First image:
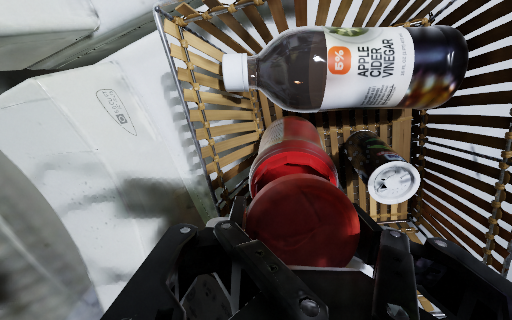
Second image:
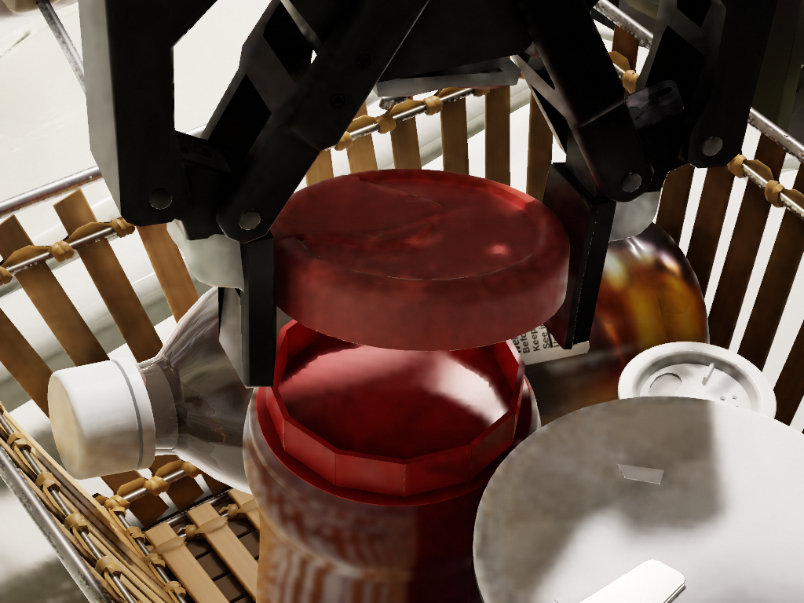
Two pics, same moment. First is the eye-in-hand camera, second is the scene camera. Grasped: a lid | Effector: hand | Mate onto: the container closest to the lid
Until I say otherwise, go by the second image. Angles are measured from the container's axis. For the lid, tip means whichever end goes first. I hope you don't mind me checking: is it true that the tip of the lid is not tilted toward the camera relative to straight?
No

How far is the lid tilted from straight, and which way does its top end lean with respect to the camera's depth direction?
15.5 degrees, top end away from the camera

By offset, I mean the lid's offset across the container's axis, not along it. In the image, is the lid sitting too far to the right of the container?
Yes

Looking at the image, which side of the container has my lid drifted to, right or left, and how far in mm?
Right, 3.5 mm
